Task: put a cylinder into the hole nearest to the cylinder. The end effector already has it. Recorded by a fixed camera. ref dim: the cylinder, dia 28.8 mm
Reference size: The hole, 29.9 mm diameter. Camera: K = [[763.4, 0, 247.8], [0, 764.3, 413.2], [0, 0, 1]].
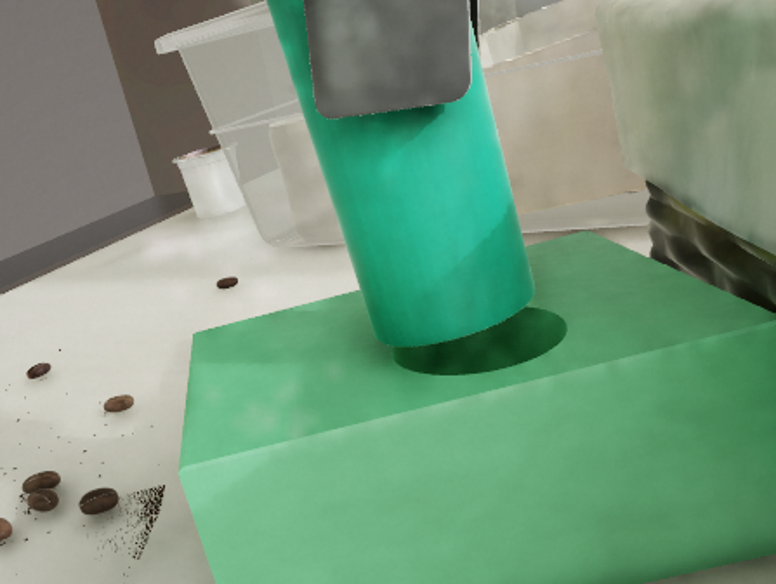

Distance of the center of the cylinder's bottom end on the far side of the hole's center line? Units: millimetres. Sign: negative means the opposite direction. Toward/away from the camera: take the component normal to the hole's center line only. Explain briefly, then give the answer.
Lower end at [452, 313], hole at [475, 338]
Gap along the axis ≈ 3.9 mm
Pushed straight in, it lands at [455, 333]
Its miss has a component of 8.1 px away from the camera
Scale that way ≈ 2.08 px/mm
Offset = 8.1 / 2.08 = 3.9 mm
Answer: 3.9

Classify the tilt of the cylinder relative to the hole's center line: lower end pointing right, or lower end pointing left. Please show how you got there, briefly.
Lower end at [452, 313]
30 mm back along its center line: [406, 148]
If it were straight, that would be at [426, 142]
The difference has a component of 21.5 px left
At about 6.27 px/mm, that's 21.5 / 6.27 = 3.4 mm
Its back end leans asin(3.4 / 30) = 7° that way, so its lower end points right
Answer: right

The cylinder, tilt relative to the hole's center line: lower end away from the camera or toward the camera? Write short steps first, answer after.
Lower end at [452, 313]
30 mm back along its center line: [406, 148]
If it were straight, that would be at [426, 142]
The difference has a component of 1.1 px away from the camera
At about 0.92 px/mm, that's 1.1 / 0.92 = 1.2 mm
Its back end leans asin(1.2 / 30) = 2° that way, so its lower end points toward the camera
Answer: toward

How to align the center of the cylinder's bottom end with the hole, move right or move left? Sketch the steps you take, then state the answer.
Lower end at [452, 313], hole at [475, 338]
Gap along the axis ≈ 3.9 mm
Pushed straight in, it lands at [455, 333]
Its miss has a component of 19.1 px left
Scale that way ≈ 5.81 px/mm
Offset = 19.1 / 5.81 = 3.3 mm
Answer: right

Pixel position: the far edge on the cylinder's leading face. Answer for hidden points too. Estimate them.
[450, 290]

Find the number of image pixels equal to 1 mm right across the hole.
5.9

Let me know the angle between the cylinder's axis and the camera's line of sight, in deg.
72°

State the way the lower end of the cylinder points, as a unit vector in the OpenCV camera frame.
[0.35, 0.87, 0.34]
